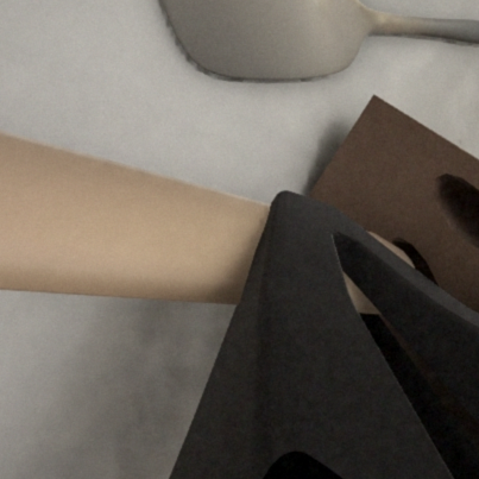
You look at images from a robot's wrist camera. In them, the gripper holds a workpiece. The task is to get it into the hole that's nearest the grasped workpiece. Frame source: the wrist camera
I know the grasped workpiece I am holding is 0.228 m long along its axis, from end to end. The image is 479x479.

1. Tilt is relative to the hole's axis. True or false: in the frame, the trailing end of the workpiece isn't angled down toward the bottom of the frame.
True
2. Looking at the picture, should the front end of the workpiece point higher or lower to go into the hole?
higher
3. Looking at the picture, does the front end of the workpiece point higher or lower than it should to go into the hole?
lower
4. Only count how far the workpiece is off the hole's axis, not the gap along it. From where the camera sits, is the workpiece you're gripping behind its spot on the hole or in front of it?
In front
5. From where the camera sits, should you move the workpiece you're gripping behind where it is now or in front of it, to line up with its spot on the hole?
Behind
